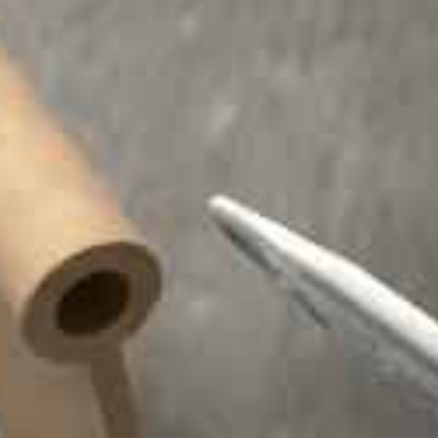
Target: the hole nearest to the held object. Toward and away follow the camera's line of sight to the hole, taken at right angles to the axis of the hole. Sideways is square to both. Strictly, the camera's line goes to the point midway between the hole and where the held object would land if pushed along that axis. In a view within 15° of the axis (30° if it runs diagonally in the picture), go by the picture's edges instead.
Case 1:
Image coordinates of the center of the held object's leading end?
[215, 207]
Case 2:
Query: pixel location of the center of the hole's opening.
[93, 303]
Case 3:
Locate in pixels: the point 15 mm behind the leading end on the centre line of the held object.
[352, 305]
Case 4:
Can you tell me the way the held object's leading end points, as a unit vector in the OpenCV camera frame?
[-0.69, -0.44, 0.58]
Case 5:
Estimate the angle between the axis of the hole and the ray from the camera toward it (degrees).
49 deg
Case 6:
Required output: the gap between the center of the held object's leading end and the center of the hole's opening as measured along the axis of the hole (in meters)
0.0015 m
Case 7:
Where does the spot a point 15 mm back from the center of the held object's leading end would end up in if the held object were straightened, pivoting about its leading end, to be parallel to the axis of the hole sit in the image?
[312, 331]
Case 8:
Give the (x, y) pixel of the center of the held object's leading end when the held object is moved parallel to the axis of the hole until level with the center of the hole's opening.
[206, 195]
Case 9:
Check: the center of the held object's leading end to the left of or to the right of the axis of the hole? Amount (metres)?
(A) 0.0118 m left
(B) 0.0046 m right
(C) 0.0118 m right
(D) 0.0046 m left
C
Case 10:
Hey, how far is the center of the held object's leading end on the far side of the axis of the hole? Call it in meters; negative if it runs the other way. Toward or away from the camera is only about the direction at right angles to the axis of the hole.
-0.0023
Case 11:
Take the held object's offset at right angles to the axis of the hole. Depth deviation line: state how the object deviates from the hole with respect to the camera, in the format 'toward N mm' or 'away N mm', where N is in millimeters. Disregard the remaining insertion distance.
toward 2.3 mm
